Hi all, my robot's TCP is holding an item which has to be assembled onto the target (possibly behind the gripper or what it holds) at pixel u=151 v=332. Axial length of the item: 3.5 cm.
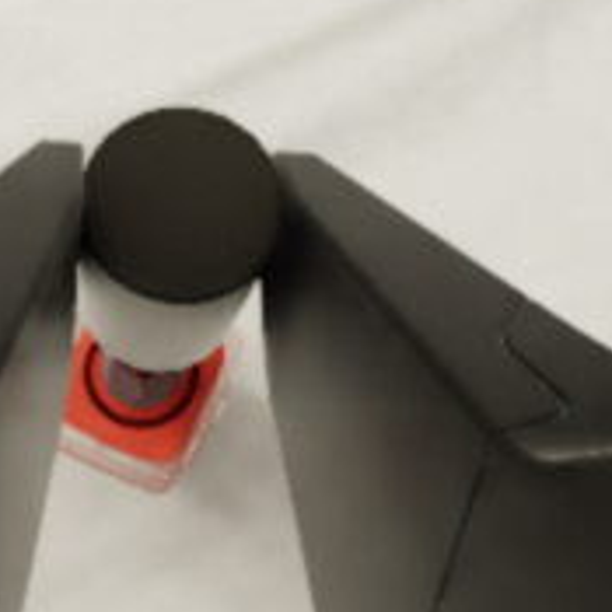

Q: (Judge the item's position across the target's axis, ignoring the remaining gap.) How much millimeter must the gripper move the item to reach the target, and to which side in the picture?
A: 1 mm to the right

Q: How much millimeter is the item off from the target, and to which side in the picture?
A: 1 mm to the left

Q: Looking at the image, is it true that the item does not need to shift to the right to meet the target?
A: No

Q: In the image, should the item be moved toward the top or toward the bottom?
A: Top

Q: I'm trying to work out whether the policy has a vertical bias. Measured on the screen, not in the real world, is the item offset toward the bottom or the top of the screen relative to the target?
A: Bottom
